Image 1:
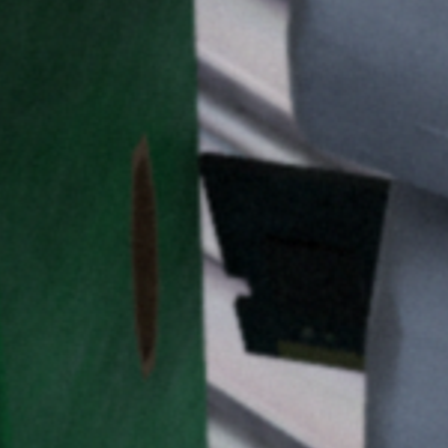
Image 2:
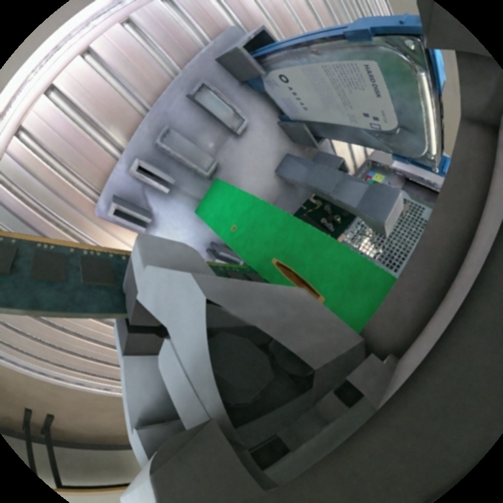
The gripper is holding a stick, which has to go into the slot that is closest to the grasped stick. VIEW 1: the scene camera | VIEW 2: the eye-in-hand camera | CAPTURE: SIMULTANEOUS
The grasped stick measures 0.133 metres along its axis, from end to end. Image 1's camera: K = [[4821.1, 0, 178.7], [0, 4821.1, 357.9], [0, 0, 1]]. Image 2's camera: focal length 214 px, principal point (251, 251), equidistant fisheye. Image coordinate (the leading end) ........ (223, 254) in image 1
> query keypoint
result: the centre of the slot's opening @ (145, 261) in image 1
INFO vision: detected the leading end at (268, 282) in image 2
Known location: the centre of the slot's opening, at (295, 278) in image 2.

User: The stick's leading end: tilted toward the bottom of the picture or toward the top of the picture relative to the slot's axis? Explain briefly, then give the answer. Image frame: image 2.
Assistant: Leading end at (268, 282)
50 mm back along its center line: (188, 280)
If it were straight, that would be at (188, 253)
The difference has a component of 24.4 px toward the bottom of the picture
At about 2.79 px/mm, that's 24.4 / 2.79 = 8.7 mm
Its rear end leans asin(8.7 / 50) = 10° that way, so its leading end points toward the top of the picture
So: up
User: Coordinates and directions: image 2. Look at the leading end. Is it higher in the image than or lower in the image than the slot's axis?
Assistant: lower
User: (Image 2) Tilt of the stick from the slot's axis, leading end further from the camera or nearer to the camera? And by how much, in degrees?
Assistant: 6° further
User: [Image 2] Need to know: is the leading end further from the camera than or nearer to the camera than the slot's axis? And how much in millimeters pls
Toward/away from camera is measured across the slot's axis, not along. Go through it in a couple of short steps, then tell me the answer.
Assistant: Image 2: leading end at (268, 282), slot at (295, 278)
Image 1: leading end at (223, 254), slot at (145, 261)
Let g be the gap along the axis, d the offset away from image 2's camera, and s the offset downward in image 2
s ≈ 7.0 mm
In image 2 it looks 12.4 mm out along the axis: 0.52 g + 0.86 d - 0.05 s = 12.4
In image 1 it looks 6.8 mm out along the axis: 0.96 g + 0.27 d + 0.07 s = 6.8
Solving: g = 2.9 mm, d = 13.1 mm
So: 13.1 mm further
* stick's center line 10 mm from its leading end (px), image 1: (320, 271)
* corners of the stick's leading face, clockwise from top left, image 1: (201, 153), (249, 339), (244, 351), (196, 165)
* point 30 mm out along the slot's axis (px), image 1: (433, 376)
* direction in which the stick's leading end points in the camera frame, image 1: [-0.93, -0.16, 0.32]
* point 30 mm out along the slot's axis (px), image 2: (259, 262)
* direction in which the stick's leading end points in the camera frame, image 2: [0.61, 0.12, 0.78]
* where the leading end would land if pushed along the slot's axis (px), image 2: (271, 283)
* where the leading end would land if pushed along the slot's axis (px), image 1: (195, 243)
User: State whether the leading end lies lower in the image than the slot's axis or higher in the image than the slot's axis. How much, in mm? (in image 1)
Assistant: 3.4 mm higher
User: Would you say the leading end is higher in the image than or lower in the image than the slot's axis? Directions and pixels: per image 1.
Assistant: higher
